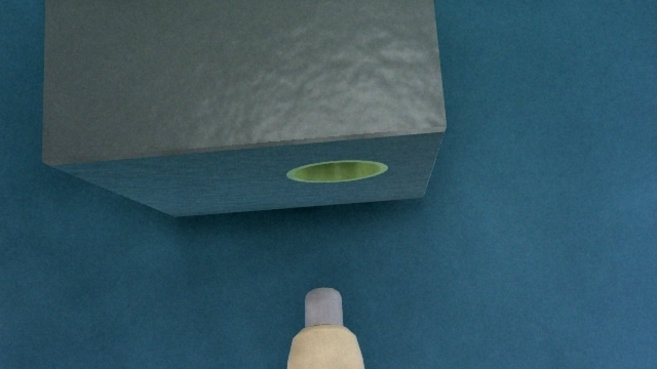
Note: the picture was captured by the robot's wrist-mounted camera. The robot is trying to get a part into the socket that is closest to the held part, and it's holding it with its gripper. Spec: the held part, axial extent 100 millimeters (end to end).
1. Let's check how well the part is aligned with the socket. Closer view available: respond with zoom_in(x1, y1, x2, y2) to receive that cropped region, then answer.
zoom_in(120, 19, 470, 369)
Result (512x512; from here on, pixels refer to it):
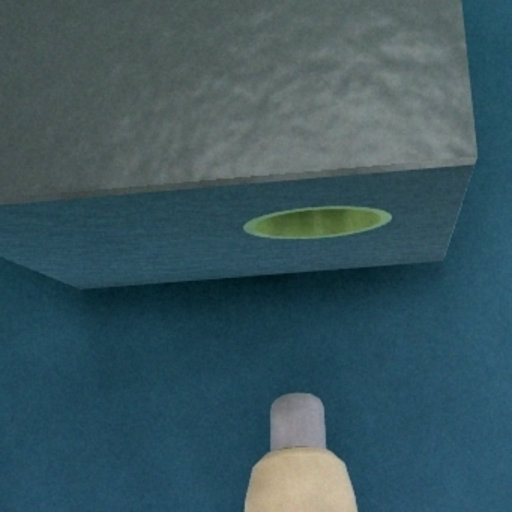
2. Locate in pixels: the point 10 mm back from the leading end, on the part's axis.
(299, 483)
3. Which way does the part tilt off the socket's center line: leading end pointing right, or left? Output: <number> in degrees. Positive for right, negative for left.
1
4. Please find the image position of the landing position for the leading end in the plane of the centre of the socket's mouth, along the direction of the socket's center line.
(286, 225)
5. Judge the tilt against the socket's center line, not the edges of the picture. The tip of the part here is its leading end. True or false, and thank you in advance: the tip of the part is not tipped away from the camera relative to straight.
False
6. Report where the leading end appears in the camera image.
(296, 397)
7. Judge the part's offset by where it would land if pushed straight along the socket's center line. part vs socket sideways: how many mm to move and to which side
3.8 mm, right
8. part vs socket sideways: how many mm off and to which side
3.8 mm, left
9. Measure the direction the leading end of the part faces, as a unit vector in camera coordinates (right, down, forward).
[-0.03, -0.89, 0.46]
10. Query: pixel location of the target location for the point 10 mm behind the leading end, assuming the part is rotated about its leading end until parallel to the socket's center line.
(302, 485)
